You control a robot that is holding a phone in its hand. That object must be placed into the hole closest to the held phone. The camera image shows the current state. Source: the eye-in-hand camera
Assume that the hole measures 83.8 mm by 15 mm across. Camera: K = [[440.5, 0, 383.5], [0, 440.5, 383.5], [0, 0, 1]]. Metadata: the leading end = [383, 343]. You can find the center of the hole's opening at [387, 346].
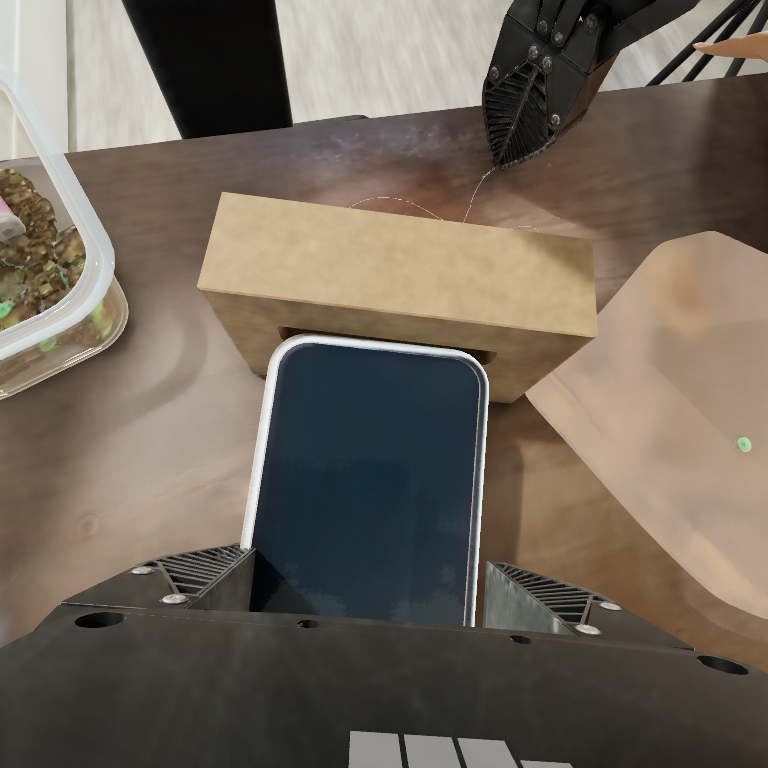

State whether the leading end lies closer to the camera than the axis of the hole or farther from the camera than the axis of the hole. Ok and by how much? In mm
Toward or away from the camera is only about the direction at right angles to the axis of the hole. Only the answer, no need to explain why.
6.0 mm closer
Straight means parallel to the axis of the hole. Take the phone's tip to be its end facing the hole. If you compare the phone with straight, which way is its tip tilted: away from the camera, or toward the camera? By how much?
Toward the camera, 8 degrees
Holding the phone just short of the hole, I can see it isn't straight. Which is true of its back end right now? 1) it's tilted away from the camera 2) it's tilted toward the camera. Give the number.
1
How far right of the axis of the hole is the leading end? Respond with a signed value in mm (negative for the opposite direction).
-1.6
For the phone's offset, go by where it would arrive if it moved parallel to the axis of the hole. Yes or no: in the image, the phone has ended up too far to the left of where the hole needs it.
Yes
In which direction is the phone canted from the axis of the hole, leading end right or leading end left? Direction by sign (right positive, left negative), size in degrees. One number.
0
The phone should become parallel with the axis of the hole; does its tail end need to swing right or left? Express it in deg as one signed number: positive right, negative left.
0
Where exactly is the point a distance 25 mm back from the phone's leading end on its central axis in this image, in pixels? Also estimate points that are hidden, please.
[376, 409]
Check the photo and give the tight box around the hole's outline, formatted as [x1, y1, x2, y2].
[276, 325, 498, 366]
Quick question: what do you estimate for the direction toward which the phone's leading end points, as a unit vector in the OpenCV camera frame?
[0.11, -0.98, 0.18]
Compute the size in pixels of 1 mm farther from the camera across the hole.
1.0
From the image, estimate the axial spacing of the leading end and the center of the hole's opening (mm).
1.5
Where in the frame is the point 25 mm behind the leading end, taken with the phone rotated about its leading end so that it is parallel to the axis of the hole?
[376, 407]
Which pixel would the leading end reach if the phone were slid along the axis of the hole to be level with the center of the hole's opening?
[383, 340]
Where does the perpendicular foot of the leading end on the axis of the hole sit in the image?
[386, 350]
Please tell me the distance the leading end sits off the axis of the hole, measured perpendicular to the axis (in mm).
6.2
